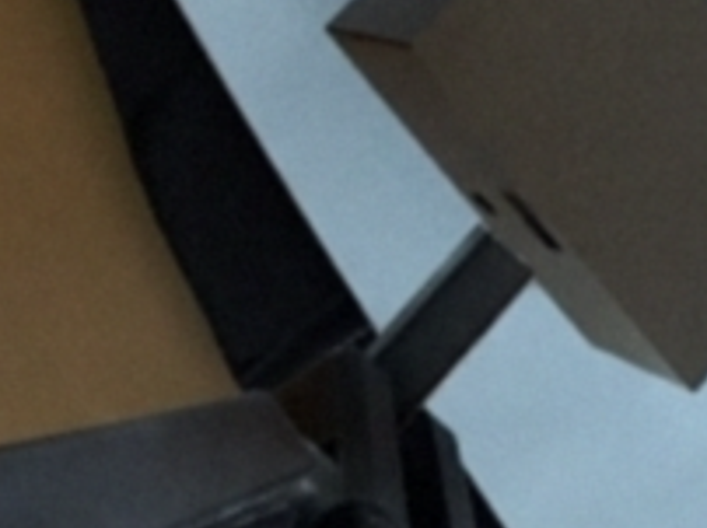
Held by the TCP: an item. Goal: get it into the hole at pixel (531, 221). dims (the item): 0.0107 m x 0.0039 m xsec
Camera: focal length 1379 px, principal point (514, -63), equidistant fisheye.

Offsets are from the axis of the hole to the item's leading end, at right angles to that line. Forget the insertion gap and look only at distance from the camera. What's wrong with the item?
Too close to the camera.
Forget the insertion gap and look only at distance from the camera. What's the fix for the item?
Move it away from the camera.
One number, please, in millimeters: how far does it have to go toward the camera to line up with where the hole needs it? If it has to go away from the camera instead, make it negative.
-5 mm
